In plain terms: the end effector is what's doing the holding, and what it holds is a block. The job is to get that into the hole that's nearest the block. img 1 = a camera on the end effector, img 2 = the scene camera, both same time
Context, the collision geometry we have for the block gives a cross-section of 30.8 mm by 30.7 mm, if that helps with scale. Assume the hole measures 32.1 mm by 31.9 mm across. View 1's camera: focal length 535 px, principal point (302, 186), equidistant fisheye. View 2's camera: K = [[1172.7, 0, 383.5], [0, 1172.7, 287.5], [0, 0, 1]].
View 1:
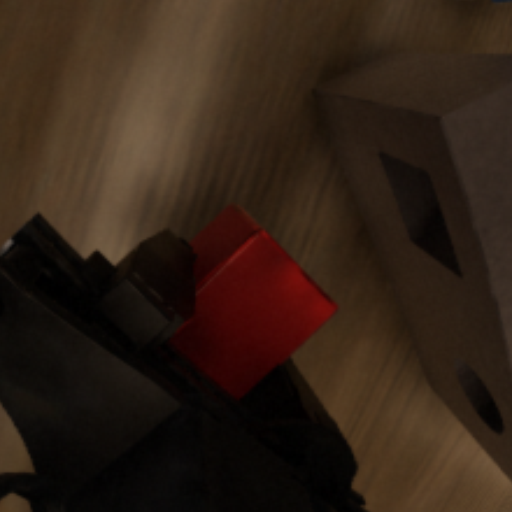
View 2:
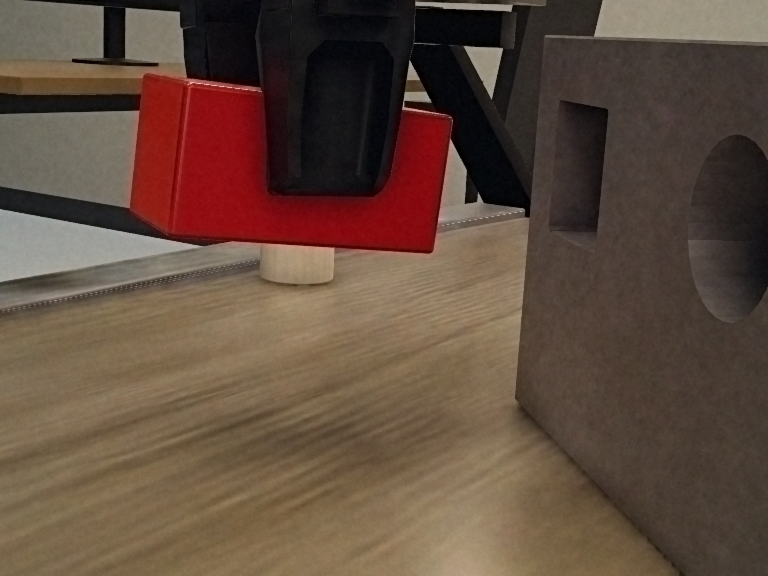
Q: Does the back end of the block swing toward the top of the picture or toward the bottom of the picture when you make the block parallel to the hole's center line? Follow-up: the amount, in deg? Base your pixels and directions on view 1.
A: Up, 17 degrees
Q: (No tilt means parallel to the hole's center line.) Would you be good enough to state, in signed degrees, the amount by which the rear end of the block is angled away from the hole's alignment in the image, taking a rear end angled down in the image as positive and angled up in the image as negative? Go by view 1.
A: +17°
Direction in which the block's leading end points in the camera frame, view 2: [0.88, 0.04, 0.47]
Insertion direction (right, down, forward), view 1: [0.89, -0.44, 0.14]
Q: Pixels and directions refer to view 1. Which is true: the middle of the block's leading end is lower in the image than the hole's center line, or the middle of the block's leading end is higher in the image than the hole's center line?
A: Higher
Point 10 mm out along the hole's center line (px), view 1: (387, 228)
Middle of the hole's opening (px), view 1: (418, 211)
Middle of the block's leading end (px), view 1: (284, 251)
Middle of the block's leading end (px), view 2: (412, 176)
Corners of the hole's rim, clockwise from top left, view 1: (376, 149), (428, 172), (463, 280), (410, 241)
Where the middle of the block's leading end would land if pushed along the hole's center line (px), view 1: (407, 188)
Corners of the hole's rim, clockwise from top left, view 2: (559, 99), (608, 109), (595, 254), (548, 230)
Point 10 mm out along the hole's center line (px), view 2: (535, 172)
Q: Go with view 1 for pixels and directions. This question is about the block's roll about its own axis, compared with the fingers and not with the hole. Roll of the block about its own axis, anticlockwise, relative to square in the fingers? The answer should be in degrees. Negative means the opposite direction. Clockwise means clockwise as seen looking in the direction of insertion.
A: -5
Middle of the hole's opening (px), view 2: (576, 173)
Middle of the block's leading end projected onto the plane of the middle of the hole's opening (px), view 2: (566, 181)
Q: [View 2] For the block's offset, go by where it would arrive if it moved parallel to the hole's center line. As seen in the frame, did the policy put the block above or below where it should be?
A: Below
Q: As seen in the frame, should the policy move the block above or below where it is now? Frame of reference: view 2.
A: Above
